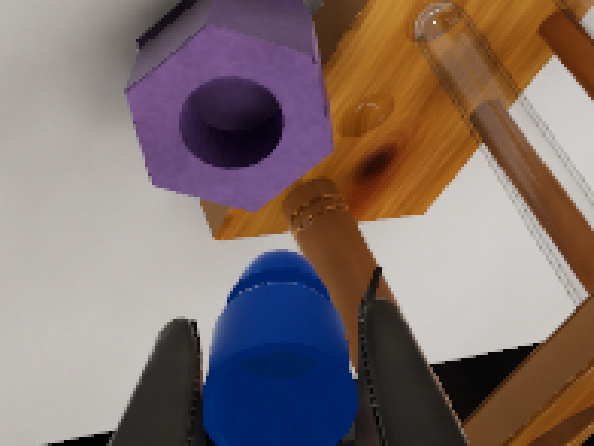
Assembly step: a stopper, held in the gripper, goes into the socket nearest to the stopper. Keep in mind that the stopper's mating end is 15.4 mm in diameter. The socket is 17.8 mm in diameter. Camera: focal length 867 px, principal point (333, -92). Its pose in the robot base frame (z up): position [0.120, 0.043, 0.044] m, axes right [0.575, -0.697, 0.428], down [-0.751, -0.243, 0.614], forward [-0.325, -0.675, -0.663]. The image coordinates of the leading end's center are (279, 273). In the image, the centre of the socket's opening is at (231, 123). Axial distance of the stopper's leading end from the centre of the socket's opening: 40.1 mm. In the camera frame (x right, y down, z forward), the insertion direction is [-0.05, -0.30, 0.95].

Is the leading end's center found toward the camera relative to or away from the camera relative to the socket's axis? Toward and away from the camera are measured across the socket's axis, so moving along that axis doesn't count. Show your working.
Leading end at (279, 273), socket at (231, 123)
Gap along the axis ≈ 40.1 mm
Pushed straight in, it lands at (280, 109)
Its miss has a component of 16.0 px toward the camera
Scale that way ≈ 5.19 px/mm
Offset = 16.0 / 5.19 = 3.1 mm
Answer: Toward
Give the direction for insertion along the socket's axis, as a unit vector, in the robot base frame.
[-0.12, -0.53, -0.84]
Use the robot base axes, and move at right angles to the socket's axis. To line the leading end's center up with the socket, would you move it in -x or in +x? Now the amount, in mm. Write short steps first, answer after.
Move right ≈ -8.2 mm, along [0.50, -0.76, 0.41]
Move away from the camera ≈ 3.1 mm, along [-0.86, -0.37, 0.36]
x: -8.2 × 0.5 + 3.1 × -0.86 = -6.8 mm
Answer: 6.8 mm -x
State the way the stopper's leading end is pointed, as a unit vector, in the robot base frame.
[-0.13, -0.53, -0.84]
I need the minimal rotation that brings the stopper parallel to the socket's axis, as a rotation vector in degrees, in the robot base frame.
[0, 0, 0]
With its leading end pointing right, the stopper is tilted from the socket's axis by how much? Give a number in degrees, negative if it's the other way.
0
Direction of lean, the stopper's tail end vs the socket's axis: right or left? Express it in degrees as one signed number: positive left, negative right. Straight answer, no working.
0
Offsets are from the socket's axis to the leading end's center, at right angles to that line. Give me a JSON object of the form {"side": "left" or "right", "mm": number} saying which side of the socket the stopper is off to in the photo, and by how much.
{"side": "right", "mm": 8.2}
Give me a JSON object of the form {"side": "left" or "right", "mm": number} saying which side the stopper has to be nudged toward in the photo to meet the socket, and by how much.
{"side": "left", "mm": 8.2}
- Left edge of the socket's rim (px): (178, 121)
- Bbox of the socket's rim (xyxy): [178, 76, 283, 168]
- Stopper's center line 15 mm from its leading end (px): (279, 368)
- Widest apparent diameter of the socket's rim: 105 px
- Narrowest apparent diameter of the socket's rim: 92 px
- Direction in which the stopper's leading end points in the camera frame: [-0.06, -0.29, 0.96]
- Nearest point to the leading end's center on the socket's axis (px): (213, 292)
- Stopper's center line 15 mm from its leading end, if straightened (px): (278, 369)
